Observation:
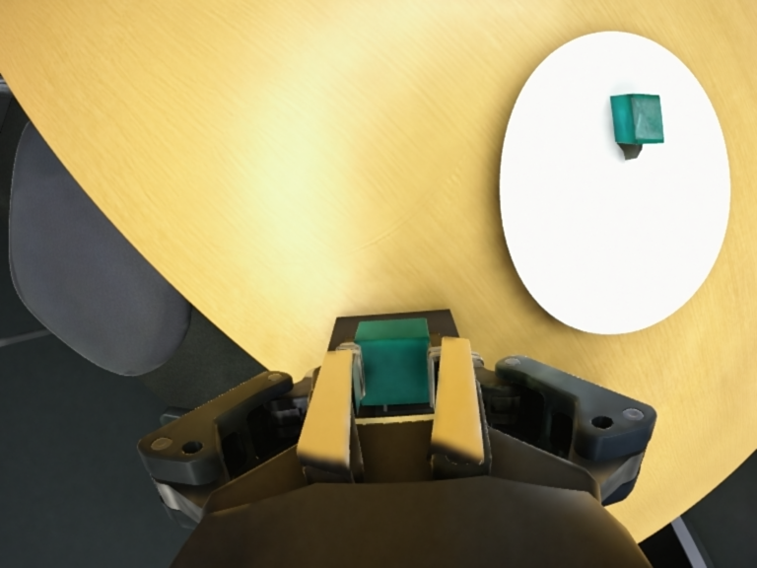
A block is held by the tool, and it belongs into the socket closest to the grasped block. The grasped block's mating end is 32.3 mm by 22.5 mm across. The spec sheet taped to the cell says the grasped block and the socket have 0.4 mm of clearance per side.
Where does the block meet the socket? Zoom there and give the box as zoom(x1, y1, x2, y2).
zoom(330, 290, 500, 460)
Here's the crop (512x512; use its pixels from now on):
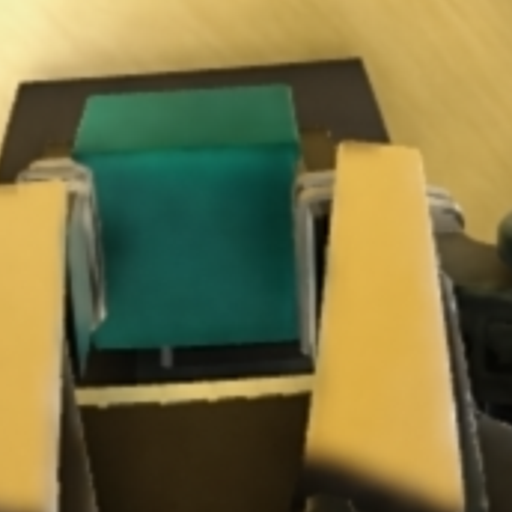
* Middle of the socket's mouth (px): [262, 313]
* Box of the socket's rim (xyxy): [161, 262, 371, 367]
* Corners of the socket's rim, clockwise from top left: [163, 276], [351, 262], [371, 351], [161, 367]
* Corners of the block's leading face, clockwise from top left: [107, 275], [295, 266], [304, 341], [93, 351]
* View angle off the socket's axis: 49°
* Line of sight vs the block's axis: 56°
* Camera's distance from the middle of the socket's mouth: 17.7 cm
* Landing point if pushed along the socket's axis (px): [201, 325]
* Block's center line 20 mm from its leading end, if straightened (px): [191, 207]

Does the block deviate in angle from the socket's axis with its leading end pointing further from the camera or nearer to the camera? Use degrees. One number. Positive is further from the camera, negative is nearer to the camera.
-7

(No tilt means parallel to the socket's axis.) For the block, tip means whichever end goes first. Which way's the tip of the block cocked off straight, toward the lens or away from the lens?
Toward
